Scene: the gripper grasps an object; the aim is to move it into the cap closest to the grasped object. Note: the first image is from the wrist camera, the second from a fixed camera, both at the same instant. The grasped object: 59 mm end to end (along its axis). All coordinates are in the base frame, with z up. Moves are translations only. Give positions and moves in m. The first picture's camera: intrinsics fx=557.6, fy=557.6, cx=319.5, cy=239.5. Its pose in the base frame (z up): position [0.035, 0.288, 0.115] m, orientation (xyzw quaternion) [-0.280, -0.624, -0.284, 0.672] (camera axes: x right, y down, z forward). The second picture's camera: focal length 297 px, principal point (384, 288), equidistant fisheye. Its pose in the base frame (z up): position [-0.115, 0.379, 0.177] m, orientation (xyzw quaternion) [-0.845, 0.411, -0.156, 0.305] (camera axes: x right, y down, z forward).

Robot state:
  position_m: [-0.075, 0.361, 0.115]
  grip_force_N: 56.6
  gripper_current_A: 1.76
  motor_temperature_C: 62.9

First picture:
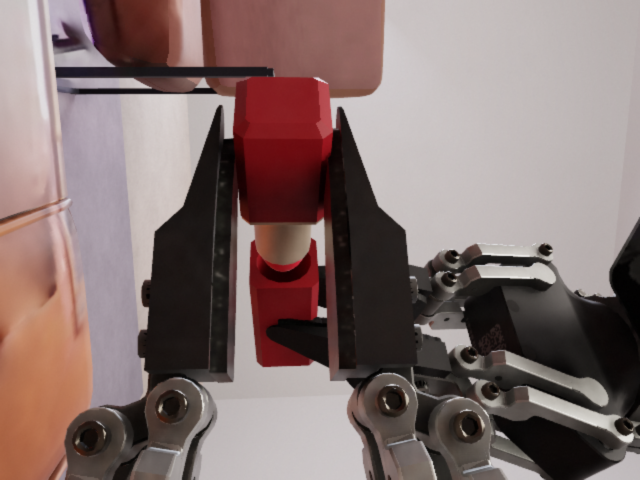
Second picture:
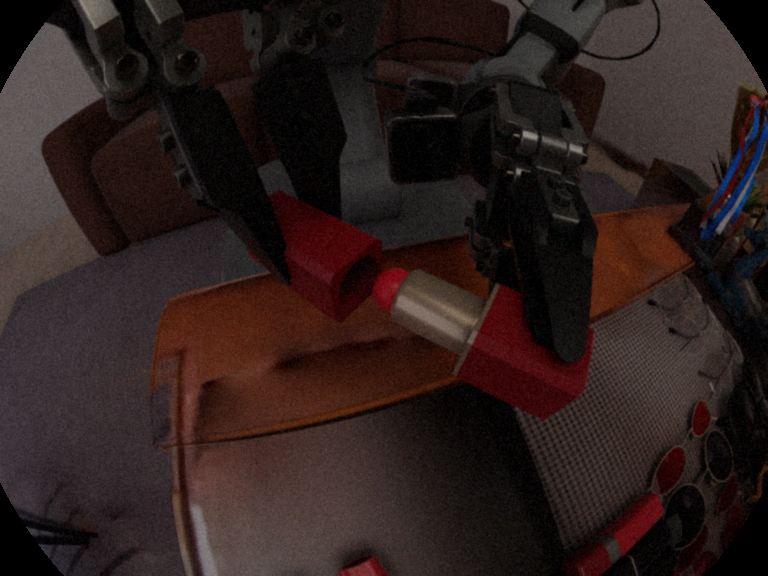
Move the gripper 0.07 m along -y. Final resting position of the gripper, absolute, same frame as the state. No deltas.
[-0.075, 0.291, 0.115]
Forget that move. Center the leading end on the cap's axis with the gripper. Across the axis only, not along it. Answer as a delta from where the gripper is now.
[-0.004, 0.000, 0.000]
